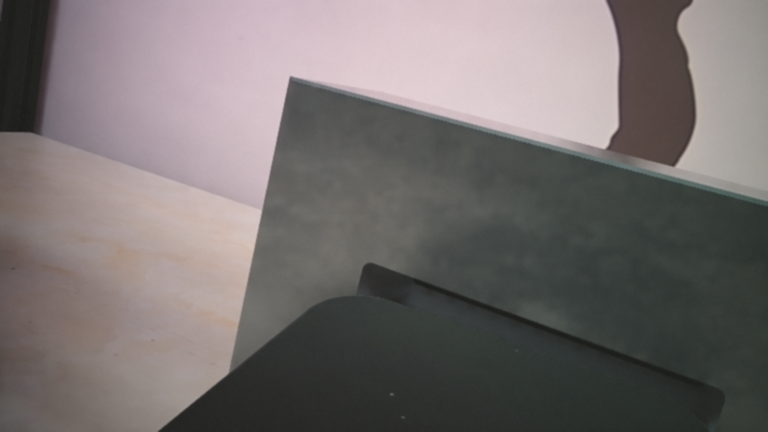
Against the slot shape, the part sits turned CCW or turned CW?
CCW

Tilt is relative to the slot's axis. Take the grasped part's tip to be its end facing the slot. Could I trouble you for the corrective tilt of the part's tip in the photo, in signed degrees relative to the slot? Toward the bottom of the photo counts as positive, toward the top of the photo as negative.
+13.1°

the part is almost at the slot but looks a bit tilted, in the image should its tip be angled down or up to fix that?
its tip should be angled down.

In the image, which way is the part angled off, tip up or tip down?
Tip up

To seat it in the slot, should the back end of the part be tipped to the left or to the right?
right
